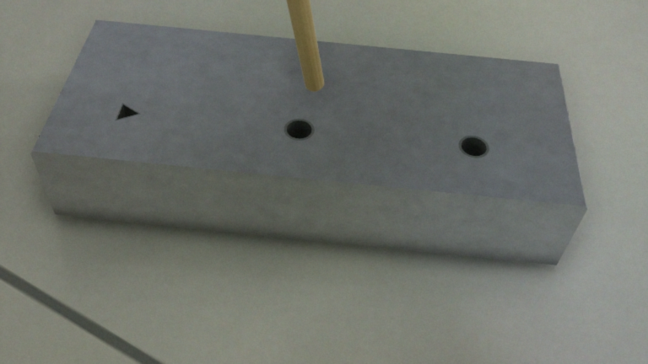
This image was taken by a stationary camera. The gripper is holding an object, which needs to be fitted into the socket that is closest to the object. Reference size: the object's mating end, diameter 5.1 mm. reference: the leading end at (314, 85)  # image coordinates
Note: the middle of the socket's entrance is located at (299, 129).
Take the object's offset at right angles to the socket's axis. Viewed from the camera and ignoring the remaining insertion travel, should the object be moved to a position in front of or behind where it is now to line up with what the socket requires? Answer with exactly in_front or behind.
in_front
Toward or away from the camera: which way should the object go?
Toward the camera
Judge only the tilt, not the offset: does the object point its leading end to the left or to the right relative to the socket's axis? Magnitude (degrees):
10° right
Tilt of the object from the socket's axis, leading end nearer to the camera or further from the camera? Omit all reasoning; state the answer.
further
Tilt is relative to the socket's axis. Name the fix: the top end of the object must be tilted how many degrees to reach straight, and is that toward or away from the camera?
6 degrees away from the camera
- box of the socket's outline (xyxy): [286, 120, 311, 138]
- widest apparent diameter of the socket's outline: 25 px
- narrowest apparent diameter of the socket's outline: 18 px
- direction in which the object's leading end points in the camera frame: [0.12, 0.56, 0.82]
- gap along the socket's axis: 9.6 mm
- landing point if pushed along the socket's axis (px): (313, 112)
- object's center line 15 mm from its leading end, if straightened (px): (317, 39)
